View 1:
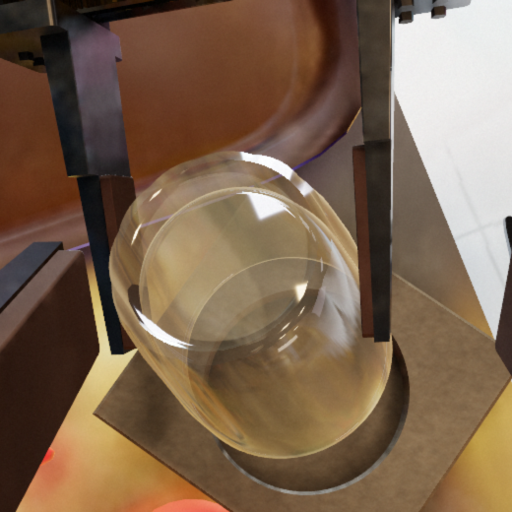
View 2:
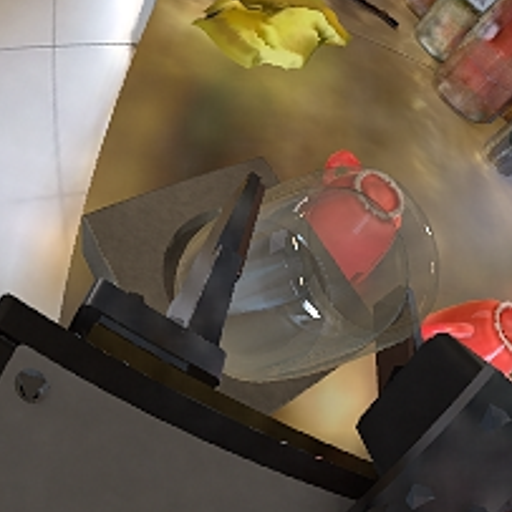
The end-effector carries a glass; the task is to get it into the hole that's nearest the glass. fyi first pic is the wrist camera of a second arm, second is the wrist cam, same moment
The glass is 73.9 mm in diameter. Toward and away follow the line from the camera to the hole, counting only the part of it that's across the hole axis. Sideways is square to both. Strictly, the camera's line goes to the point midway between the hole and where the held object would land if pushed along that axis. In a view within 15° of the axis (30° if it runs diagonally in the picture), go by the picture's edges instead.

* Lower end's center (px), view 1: (283, 352)
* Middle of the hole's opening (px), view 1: (305, 390)
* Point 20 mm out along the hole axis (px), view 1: (307, 386)
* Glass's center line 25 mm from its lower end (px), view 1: (267, 329)
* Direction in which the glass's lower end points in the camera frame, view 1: [0.22, 0.25, 0.94]
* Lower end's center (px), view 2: (257, 295)
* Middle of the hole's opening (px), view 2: (242, 276)
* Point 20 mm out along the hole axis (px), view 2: (257, 256)
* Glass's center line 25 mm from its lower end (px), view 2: (285, 284)
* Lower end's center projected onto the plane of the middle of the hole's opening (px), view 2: (248, 305)
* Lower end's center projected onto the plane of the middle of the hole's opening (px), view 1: (284, 356)
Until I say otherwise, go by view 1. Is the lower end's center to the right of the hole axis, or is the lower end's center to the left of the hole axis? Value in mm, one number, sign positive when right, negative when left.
-7.8
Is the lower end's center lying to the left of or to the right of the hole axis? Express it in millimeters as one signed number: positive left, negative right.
7.8
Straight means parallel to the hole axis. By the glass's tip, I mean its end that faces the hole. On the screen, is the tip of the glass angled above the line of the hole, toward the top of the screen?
No
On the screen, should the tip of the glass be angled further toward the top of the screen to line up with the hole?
Yes
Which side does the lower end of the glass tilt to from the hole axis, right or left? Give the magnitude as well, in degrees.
Right, 11 degrees
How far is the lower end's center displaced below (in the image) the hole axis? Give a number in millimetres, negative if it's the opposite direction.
-12.5
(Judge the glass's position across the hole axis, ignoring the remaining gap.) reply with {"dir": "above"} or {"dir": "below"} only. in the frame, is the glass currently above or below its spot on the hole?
{"dir": "above"}
